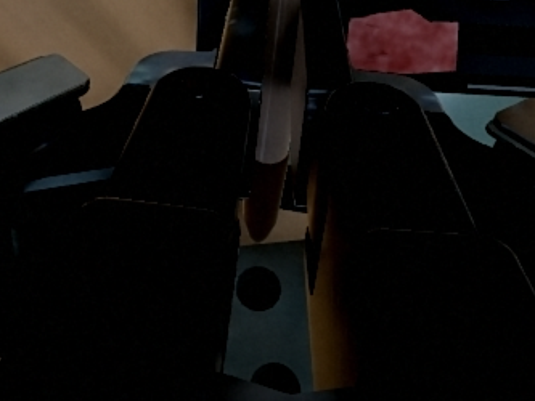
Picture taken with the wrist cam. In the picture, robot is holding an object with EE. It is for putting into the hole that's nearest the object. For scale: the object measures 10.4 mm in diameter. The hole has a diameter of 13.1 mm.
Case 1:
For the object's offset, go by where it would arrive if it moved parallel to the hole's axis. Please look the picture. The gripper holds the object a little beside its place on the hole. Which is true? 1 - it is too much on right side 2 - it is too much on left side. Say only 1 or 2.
2
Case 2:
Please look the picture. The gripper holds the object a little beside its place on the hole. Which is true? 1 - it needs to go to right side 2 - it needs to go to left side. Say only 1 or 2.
1
